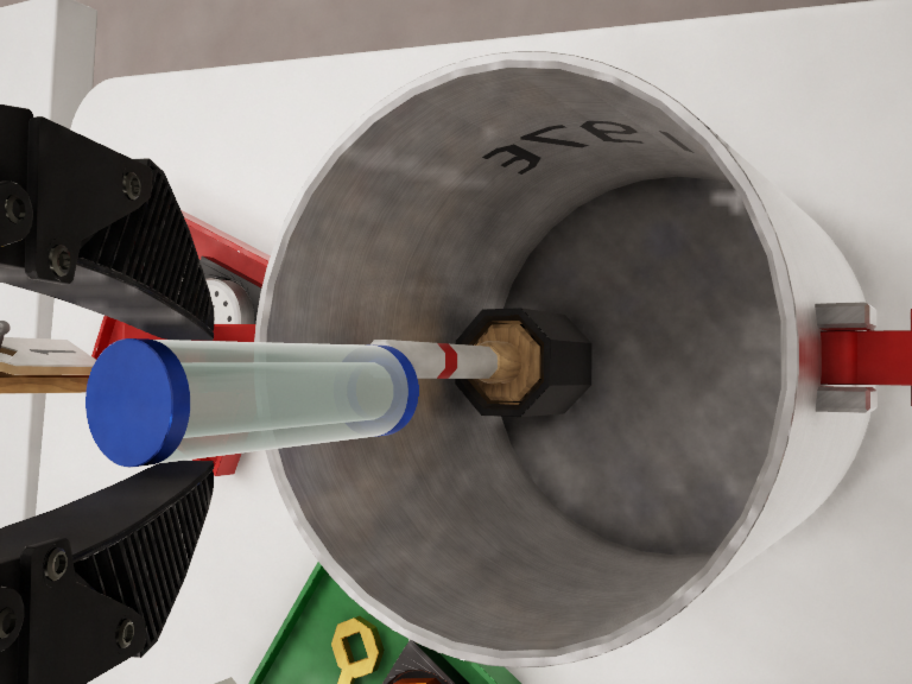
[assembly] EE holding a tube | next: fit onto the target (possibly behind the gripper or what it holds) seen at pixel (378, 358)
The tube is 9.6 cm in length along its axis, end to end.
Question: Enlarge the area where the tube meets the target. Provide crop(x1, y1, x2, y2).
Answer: crop(270, 290, 470, 490)
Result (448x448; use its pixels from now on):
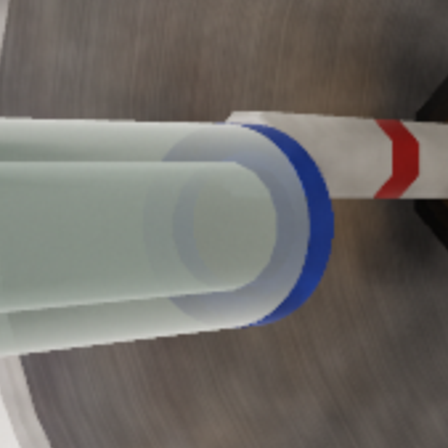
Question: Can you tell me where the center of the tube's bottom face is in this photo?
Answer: (249, 224)
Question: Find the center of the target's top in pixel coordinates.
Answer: (243, 154)
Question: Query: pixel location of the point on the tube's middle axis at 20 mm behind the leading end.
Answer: (161, 228)
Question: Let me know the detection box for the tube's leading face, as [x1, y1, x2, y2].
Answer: [168, 123, 334, 325]
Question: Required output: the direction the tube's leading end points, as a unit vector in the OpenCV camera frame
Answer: [0.50, 0.02, 0.86]
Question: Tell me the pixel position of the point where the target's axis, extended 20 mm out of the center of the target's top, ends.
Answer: (153, 151)
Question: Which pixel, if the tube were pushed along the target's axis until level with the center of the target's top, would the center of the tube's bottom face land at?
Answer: (254, 224)
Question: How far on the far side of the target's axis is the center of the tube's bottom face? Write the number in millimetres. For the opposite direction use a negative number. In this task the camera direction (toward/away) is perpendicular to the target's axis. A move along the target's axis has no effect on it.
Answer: -2.1
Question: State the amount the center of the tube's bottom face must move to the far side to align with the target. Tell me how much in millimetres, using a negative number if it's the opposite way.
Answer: 2.1
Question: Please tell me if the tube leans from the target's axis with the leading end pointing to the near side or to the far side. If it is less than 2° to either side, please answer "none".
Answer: none
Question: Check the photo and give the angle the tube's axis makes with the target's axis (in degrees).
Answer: 1°
